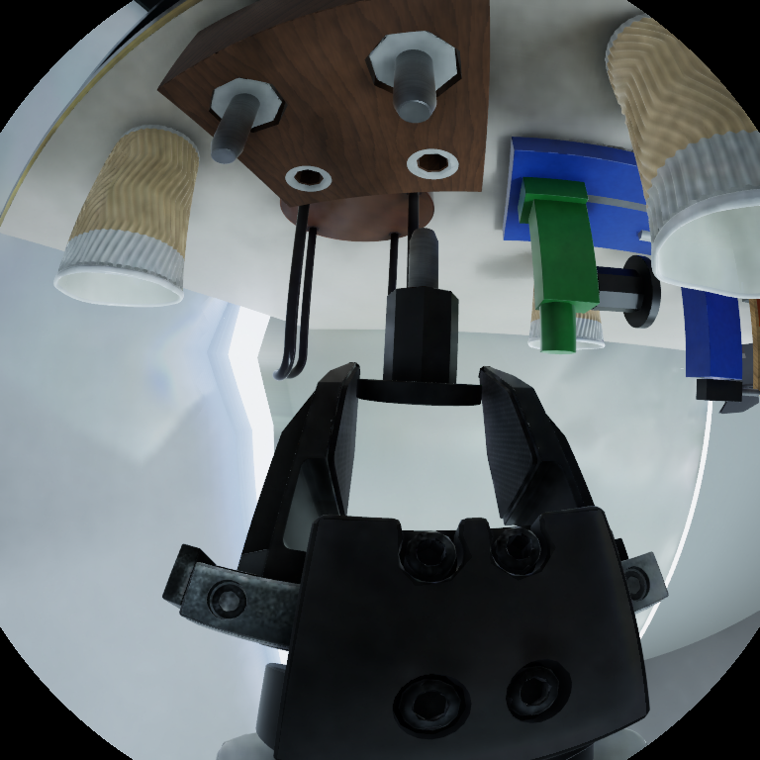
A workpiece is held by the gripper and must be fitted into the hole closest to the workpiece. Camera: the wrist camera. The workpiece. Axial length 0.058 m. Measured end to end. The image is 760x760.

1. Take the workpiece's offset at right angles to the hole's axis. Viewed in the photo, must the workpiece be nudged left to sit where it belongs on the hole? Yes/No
No

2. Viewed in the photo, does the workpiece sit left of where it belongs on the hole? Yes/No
Yes

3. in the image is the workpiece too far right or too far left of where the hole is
too far left
